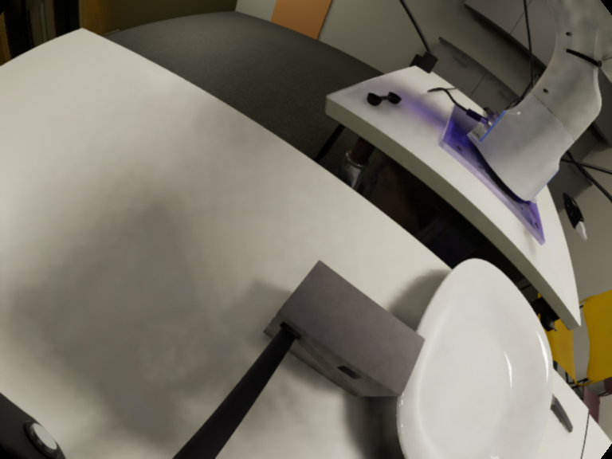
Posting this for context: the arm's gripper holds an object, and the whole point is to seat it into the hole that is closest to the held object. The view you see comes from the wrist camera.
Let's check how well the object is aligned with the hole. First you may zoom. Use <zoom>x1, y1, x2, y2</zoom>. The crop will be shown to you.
<zoom>230, 290, 330, 390</zoom>
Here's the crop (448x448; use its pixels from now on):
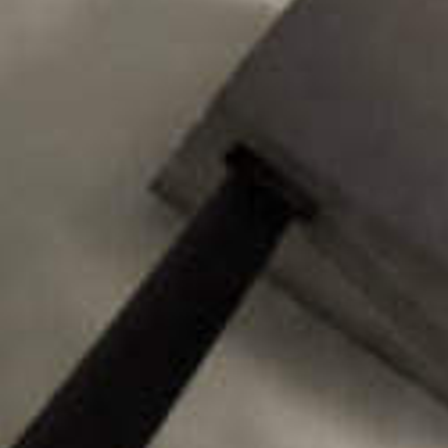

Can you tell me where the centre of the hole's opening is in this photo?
(273, 185)

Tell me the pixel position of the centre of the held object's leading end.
(256, 201)

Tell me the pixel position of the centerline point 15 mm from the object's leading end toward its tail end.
(189, 296)

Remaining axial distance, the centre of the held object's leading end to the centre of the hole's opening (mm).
3.3 mm

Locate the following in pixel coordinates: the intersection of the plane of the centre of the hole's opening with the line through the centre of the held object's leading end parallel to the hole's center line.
(273, 178)

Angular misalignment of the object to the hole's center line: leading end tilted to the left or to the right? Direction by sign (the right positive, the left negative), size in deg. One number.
-2

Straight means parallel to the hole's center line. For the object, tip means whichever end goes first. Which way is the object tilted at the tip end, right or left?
Left

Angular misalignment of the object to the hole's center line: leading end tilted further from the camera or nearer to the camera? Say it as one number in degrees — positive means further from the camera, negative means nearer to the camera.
21
